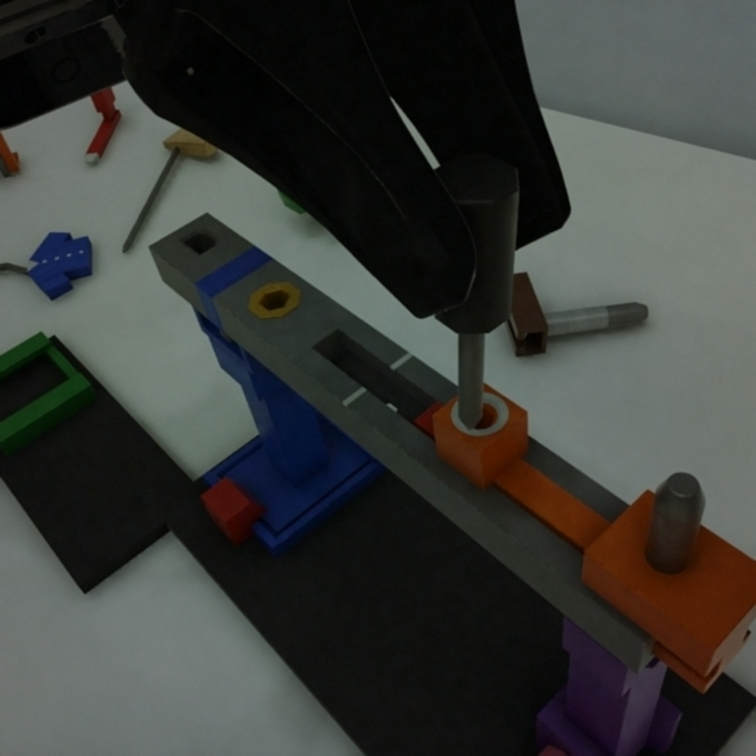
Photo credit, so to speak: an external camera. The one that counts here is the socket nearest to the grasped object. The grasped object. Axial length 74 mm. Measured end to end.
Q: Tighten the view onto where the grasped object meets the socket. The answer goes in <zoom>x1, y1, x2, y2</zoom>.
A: <zoom>370, 350, 570, 550</zoom>
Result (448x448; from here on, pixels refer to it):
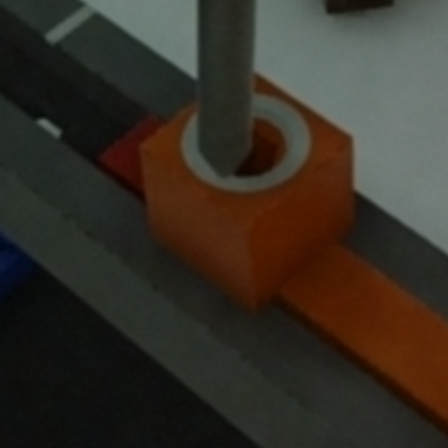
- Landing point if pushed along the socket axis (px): [226, 208]
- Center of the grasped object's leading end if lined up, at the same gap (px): [242, 104]
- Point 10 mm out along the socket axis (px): [241, 84]
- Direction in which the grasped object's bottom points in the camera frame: [0.07, 0.67, 0.74]
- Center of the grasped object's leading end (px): [223, 171]
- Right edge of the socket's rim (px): [289, 138]
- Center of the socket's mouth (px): [245, 141]

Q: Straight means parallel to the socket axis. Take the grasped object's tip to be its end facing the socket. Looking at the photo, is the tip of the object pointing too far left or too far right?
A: It's pointing too far left.

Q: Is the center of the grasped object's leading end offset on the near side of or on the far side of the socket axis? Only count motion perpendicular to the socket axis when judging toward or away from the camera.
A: Near side
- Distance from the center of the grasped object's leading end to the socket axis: 10 mm
